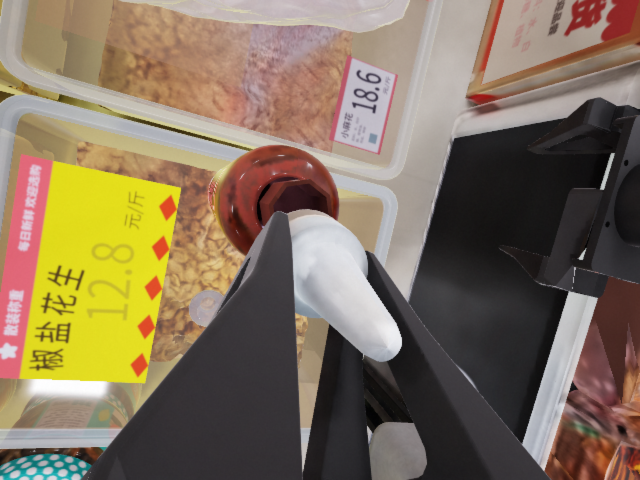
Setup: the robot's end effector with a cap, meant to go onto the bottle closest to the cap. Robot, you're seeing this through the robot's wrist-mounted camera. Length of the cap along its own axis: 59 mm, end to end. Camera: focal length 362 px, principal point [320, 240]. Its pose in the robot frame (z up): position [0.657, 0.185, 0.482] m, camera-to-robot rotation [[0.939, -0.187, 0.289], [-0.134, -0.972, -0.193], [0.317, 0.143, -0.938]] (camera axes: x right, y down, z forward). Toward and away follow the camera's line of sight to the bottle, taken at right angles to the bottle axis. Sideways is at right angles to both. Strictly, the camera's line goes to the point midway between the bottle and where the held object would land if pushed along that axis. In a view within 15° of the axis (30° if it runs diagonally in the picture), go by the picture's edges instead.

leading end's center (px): [304, 251]
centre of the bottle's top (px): [301, 212]
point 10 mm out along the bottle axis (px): [310, 215]
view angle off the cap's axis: 22°
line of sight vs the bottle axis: 16°
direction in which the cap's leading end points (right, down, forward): [-0.28, -0.25, 0.93]
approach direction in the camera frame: [-0.32, -0.14, 0.94]
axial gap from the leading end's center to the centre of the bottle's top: 5 mm
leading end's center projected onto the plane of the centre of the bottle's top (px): [300, 249]

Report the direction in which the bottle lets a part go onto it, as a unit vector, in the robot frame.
[0.00, 0.00, -1.00]

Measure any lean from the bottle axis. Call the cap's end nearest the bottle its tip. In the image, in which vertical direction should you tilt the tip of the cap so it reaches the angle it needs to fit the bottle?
Down

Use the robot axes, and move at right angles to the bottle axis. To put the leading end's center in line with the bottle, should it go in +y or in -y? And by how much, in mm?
+y, 12 mm

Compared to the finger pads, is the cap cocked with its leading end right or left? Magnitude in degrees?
left, 1°

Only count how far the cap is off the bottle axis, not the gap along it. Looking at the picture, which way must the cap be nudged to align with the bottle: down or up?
Up

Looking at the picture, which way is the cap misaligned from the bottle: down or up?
Down

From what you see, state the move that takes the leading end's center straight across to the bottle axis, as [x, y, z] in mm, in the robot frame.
[2.3, 11.9, 0.0]
